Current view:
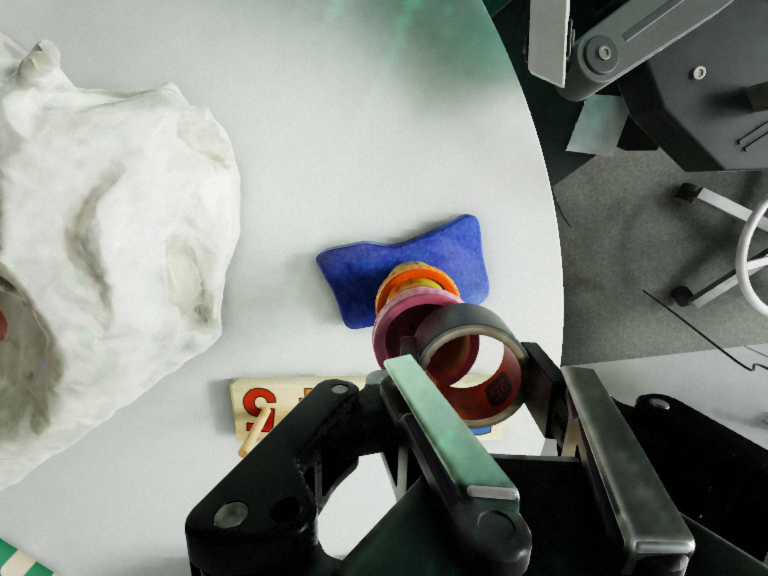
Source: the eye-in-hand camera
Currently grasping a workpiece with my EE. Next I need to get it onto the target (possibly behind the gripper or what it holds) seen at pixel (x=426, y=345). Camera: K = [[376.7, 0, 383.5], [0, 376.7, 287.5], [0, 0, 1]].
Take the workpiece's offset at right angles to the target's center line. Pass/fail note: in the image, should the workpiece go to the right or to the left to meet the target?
To the left
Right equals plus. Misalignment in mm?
14.7 mm
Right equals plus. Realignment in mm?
-14.7 mm
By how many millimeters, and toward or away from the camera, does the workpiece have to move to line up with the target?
6.7 mm toward the camera.
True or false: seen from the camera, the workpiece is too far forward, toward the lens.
False
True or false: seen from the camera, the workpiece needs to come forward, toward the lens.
True
